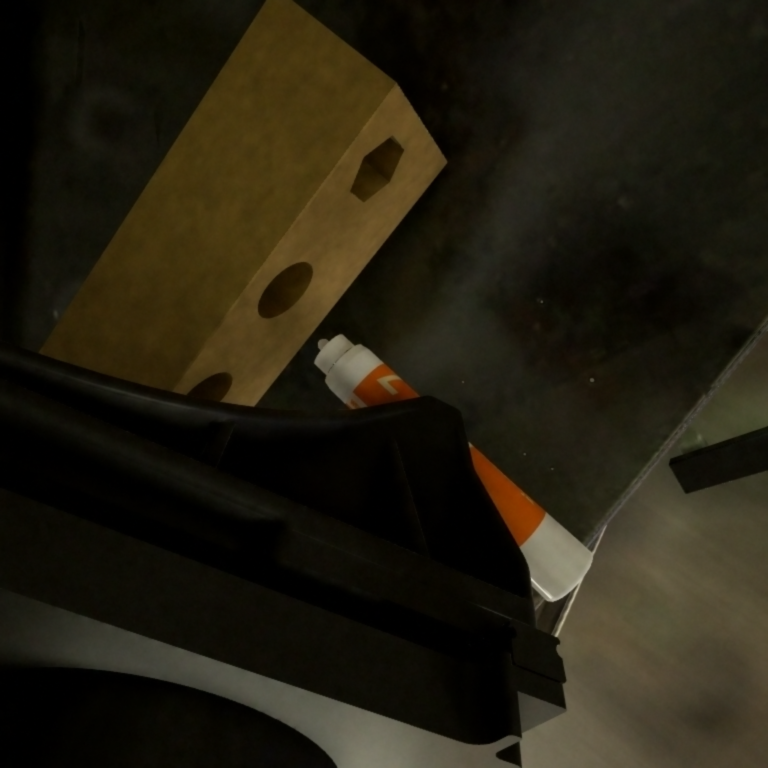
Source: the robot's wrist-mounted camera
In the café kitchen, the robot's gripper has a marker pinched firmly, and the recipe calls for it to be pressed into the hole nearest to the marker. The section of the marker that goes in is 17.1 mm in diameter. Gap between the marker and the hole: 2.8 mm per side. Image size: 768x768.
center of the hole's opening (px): (286, 290)
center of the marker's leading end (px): (319, 340)
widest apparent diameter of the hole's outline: 72 px
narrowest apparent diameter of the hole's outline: 33 px
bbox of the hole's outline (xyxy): [257, 262, 312, 318]
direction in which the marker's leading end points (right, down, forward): [-0.72, -0.68, 0.15]
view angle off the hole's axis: 64°
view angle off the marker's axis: 74°
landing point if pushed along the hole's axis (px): (277, 299)
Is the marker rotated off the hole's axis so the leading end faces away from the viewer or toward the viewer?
toward
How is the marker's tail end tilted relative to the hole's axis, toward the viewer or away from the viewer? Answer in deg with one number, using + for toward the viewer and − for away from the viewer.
-4
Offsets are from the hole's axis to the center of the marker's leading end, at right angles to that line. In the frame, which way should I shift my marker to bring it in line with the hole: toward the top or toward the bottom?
top
